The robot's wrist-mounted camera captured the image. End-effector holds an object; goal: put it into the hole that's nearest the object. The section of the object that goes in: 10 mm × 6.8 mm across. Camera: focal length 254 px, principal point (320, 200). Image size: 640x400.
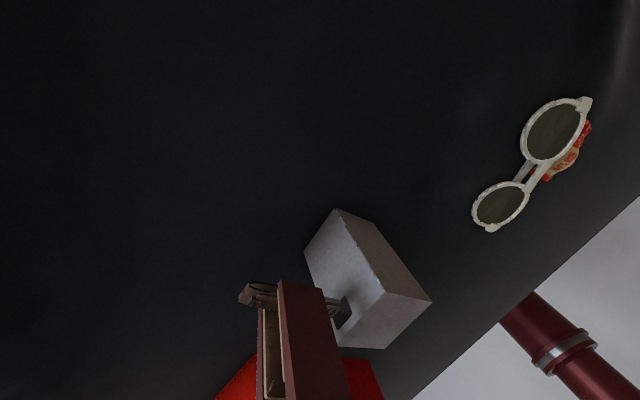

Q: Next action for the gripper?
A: Turn the object 6° anticlockwise, as seen from its back end. Then push it straight in.

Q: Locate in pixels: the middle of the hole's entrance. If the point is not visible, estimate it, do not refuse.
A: (341, 312)

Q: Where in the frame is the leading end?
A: (336, 308)

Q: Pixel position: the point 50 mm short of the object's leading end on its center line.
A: (251, 295)

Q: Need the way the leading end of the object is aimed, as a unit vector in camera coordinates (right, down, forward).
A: [0.80, 0.33, 0.50]

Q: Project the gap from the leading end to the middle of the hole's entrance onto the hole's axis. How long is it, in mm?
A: 2.5 mm

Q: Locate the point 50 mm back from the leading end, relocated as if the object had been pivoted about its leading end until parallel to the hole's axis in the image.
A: (252, 296)

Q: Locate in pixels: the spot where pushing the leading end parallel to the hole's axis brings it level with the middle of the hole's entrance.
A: (339, 309)
